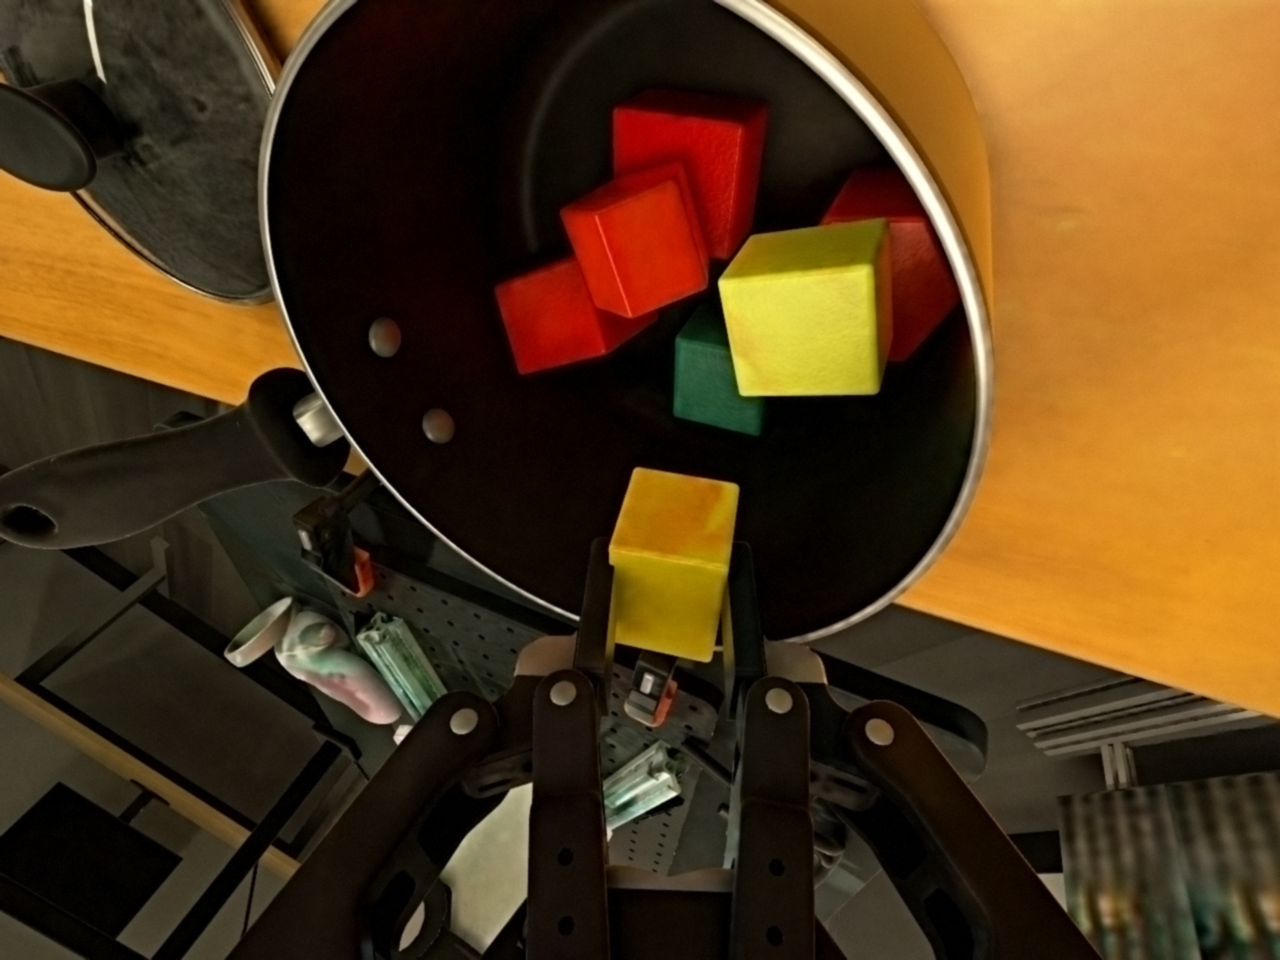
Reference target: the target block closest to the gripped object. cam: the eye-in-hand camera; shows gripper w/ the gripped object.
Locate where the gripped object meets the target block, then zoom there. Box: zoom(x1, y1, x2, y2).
zoom(430, 220, 860, 650)
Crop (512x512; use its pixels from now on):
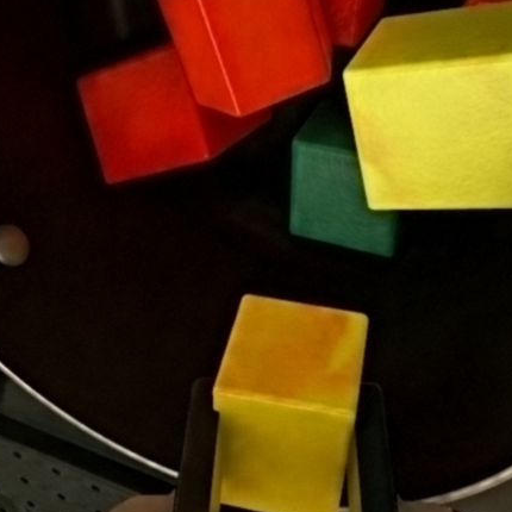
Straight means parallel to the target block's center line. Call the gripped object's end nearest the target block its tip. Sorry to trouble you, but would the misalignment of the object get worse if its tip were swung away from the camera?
Yes
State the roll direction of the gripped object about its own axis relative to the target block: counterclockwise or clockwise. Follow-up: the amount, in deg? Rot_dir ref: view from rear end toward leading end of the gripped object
2° clockwise
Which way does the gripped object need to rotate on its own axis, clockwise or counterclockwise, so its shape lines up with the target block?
Counterclockwise
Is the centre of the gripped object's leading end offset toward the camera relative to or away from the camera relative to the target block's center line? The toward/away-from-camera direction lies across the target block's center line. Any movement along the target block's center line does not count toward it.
Away
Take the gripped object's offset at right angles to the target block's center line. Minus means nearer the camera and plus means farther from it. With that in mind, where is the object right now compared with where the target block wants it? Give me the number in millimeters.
+8.7 mm
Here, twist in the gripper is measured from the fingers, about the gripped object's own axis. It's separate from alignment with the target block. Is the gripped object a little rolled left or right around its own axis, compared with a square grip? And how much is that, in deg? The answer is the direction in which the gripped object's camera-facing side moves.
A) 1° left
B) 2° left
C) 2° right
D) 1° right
C
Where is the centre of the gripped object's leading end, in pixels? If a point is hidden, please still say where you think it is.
(299, 364)
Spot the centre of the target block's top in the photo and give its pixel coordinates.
(342, 201)
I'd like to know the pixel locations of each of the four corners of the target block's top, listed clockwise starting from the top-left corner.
(290, 139), (406, 162), (391, 260), (287, 235)
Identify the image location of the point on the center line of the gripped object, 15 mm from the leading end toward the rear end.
(288, 413)
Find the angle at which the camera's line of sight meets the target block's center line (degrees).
37
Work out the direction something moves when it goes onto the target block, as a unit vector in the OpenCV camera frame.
[0.39, -0.63, 0.68]
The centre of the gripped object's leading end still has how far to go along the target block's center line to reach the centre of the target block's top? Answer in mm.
51.9 mm
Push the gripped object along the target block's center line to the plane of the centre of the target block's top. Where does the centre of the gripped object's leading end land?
(362, 240)
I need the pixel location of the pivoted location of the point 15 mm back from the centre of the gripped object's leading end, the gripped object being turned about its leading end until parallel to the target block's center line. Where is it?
(276, 410)
